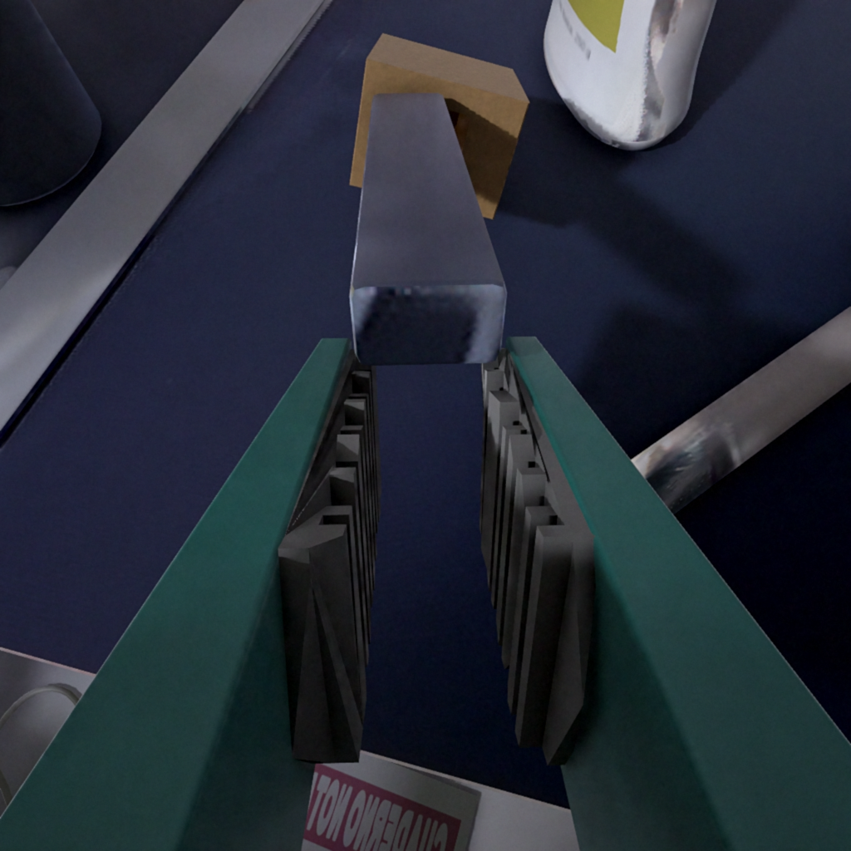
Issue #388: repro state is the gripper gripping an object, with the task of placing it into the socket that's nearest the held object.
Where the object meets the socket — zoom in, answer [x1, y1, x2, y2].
[320, 0, 530, 210]
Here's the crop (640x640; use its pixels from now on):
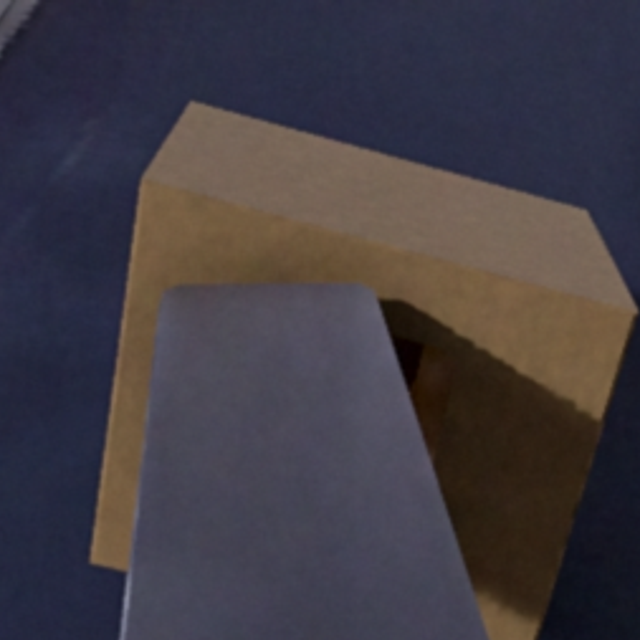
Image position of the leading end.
(269, 357)
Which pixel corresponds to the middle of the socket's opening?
(323, 410)
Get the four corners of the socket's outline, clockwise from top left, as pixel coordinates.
(221, 290), (460, 353), (418, 521), (192, 465)
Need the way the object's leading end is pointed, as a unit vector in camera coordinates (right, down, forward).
[-0.05, -0.65, 0.76]
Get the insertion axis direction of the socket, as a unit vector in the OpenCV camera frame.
[0.03, -0.65, 0.76]
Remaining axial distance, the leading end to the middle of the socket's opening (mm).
Hard to tell from nearly end-on: about 0 to 15 mm. A look from the side would help.
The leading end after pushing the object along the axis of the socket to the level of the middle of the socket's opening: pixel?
(271, 345)
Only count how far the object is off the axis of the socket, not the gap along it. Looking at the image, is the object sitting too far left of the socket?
Yes
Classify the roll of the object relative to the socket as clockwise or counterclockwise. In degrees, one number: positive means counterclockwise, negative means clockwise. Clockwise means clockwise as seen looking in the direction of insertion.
13
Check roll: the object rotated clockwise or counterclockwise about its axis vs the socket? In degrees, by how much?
Counterclockwise, 13°
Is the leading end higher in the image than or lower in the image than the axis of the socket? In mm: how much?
Higher, 4.5 mm
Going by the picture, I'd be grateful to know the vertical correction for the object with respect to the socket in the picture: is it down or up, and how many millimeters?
Down, 4.5 mm
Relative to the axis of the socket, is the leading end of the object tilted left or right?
Left
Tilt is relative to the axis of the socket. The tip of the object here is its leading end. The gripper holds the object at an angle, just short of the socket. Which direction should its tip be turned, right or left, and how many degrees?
Right, 4 degrees
